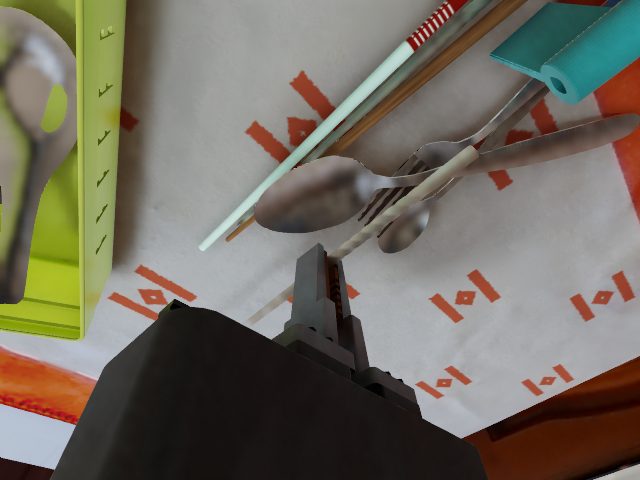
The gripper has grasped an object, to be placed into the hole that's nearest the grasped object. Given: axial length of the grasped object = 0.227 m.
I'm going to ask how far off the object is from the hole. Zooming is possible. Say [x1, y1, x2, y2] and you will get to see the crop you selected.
[390, 40, 570, 220]
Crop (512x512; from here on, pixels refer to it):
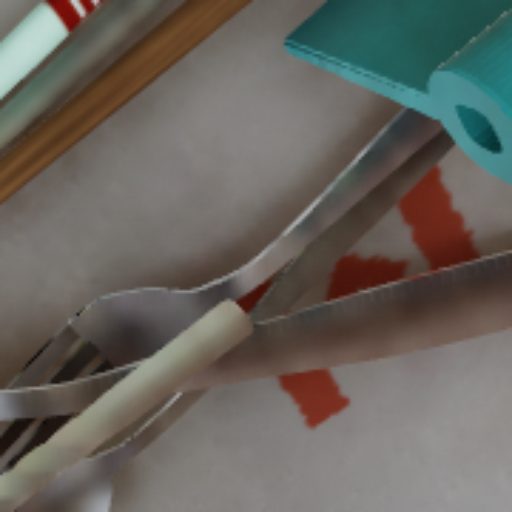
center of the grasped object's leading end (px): (243, 312)
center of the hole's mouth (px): (478, 128)
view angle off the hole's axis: 72°
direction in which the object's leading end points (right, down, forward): [0.72, -0.58, -0.37]
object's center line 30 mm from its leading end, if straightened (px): (70, 447)
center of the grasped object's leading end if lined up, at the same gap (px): (246, 310)
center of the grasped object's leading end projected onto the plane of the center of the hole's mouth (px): (467, 137)
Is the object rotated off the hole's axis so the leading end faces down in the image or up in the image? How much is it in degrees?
down, 1°
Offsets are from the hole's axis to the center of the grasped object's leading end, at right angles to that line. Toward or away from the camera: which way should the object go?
Toward the camera
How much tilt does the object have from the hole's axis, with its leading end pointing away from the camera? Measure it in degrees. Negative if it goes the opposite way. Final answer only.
0
